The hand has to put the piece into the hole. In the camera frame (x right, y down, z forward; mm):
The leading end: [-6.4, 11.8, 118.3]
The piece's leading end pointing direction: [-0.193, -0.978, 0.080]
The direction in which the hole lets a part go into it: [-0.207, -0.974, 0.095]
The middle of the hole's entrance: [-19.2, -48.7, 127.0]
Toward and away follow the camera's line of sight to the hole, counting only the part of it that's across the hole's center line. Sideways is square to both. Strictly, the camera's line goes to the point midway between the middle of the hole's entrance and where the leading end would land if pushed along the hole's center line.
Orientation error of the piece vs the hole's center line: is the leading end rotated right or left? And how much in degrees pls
right, 1°
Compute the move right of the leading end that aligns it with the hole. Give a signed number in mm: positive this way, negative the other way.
0
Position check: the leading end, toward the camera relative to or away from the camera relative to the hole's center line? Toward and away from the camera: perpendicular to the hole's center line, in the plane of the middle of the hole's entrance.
toward
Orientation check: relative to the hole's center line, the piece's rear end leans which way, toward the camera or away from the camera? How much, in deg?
away, 1°
